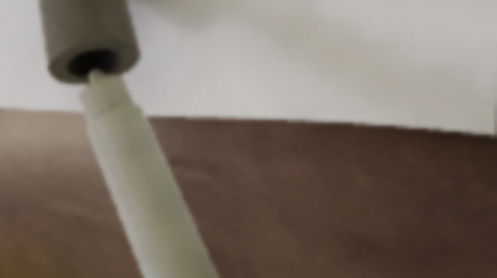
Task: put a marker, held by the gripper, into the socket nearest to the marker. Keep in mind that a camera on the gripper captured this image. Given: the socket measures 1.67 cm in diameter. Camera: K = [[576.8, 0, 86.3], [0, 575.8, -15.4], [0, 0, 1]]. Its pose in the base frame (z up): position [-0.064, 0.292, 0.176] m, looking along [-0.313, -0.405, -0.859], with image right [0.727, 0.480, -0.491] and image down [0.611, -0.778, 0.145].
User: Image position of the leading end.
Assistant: (93, 70)
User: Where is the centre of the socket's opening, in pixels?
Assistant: (94, 63)
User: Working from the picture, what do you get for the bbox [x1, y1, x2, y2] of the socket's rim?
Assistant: [66, 49, 123, 77]
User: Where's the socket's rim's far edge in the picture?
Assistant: (97, 76)
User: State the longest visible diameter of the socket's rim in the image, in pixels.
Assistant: 58
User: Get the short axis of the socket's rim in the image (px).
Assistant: 27
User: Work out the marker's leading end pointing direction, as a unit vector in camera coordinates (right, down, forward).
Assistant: [-0.34, -0.75, 0.57]
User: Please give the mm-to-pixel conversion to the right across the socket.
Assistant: 3.5
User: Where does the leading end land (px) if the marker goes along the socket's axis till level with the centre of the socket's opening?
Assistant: (91, 60)
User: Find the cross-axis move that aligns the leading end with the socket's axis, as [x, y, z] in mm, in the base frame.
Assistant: [0.7, -1.2, -1.8]
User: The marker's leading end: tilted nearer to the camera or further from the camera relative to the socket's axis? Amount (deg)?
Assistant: 0.9 degrees further
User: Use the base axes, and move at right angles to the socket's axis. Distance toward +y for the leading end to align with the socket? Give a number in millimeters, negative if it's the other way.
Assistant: -1.2
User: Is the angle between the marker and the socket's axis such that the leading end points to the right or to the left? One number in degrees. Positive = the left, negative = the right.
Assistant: +10.5
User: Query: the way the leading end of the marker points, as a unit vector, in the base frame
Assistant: [-0.88, 0.18, -0.43]
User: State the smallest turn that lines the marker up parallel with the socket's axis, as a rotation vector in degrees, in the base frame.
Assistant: [2, -7, -8]
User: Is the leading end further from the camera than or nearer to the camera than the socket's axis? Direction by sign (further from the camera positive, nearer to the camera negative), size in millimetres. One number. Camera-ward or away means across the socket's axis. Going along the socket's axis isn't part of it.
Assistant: -2.2
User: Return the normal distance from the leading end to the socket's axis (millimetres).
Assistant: 2.3
